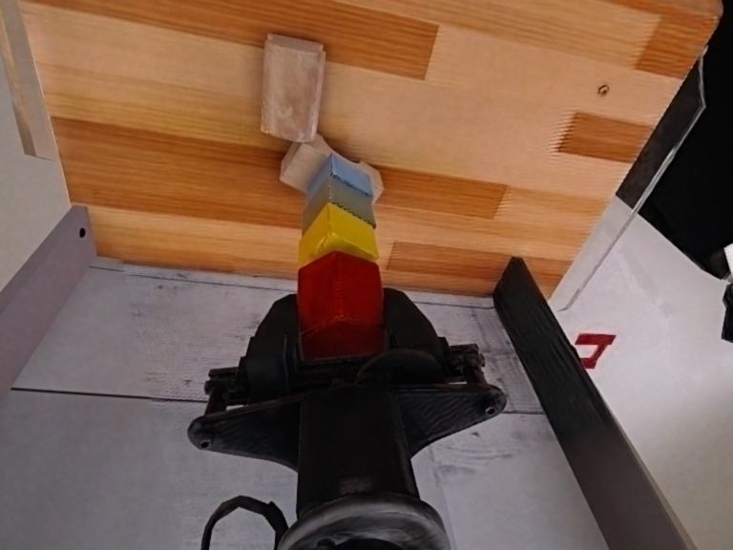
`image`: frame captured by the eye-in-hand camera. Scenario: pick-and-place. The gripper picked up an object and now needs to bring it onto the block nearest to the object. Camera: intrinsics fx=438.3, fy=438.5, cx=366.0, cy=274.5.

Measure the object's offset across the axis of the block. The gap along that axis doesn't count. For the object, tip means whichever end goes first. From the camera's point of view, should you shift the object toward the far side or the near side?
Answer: The near side
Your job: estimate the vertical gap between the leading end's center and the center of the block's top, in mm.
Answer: 5 mm
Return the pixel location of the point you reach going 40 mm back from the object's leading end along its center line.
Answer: (344, 350)
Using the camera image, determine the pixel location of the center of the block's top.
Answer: (338, 266)
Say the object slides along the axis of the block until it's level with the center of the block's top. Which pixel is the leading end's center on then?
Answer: (339, 276)
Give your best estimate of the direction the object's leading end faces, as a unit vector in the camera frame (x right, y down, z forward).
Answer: [-0.10, -0.68, 0.72]
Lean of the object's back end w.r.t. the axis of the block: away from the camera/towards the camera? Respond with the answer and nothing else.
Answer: away
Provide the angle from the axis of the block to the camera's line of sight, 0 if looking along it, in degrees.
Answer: 38°
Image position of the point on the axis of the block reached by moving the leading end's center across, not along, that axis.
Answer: (338, 273)
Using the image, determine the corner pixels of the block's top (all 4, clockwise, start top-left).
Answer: (330, 231), (379, 258), (345, 297), (297, 275)
